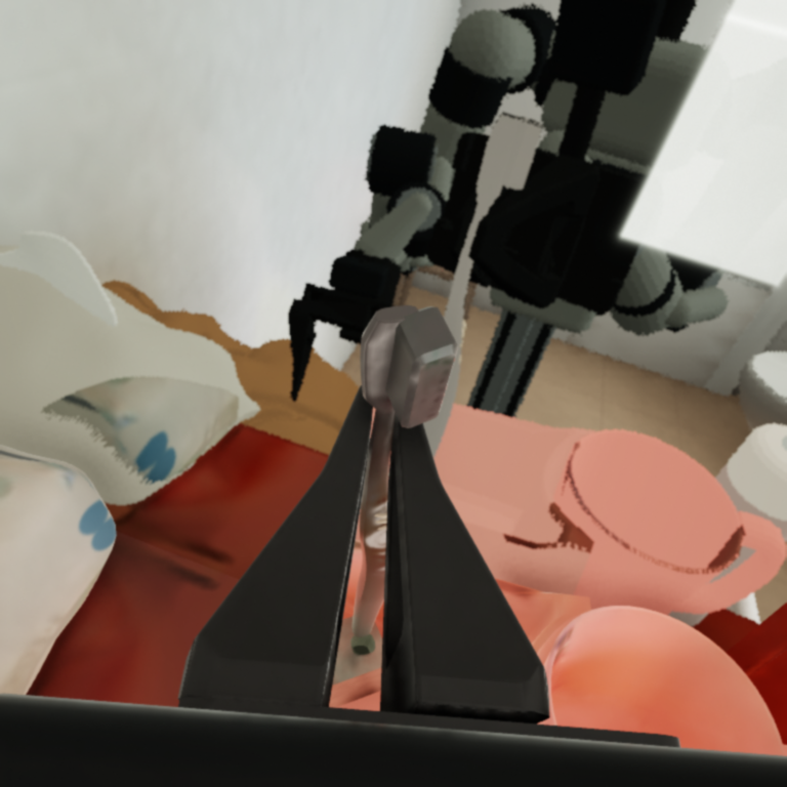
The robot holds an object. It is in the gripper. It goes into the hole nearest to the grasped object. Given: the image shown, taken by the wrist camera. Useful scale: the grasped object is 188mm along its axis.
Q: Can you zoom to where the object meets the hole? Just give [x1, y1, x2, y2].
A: [280, 560, 400, 680]
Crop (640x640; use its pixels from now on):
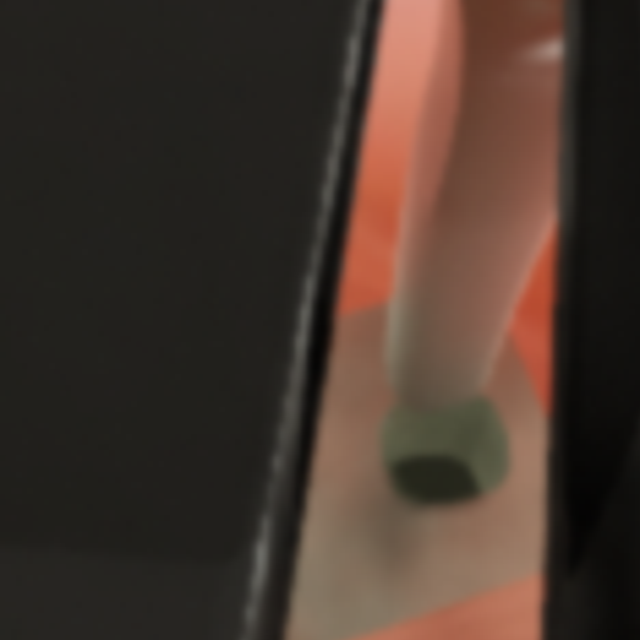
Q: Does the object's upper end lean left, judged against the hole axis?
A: yes
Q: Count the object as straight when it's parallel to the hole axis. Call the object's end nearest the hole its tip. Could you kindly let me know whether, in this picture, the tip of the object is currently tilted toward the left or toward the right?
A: The tip is tilted toward the right.
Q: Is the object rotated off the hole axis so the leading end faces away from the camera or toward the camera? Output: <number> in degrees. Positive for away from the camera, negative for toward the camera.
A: +12
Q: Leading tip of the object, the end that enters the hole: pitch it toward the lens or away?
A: Toward the lens
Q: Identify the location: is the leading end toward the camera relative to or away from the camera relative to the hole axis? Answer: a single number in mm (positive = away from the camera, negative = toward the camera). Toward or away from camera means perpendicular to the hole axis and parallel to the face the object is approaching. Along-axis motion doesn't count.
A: +2.6
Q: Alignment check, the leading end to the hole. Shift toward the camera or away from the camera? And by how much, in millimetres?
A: toward, 2.6 mm
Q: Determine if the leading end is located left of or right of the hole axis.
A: left
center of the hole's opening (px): [445, 447]
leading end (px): [436, 365]
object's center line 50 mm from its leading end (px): [475, 149]
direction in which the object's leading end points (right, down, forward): [-0.09, 0.60, 0.79]
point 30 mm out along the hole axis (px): [510, 261]
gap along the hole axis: 6.9 mm
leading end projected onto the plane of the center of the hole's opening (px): [422, 406]
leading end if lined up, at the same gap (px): [459, 407]
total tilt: 13°
